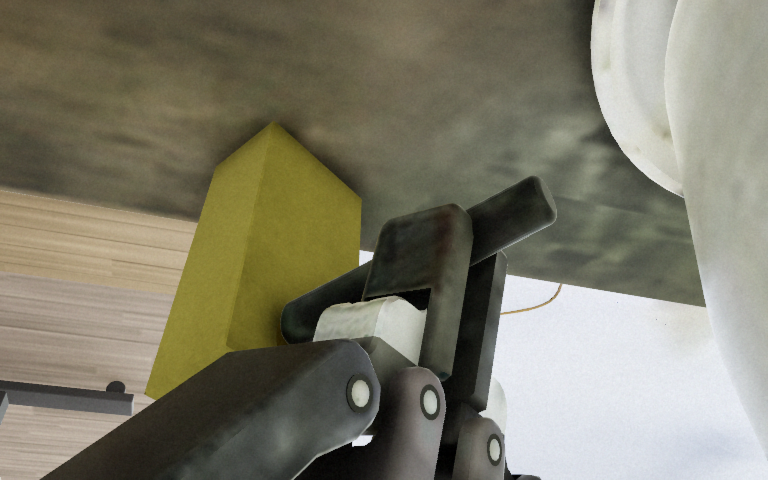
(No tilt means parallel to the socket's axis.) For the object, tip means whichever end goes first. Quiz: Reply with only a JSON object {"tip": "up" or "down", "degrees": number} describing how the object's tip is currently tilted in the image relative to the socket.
{"tip": "up", "degrees": 3}

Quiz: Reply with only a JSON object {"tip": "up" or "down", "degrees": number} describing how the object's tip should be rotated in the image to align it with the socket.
{"tip": "down", "degrees": 3}

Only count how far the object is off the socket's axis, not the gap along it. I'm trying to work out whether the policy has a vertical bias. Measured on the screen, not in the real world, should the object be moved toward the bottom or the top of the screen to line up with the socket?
Bottom
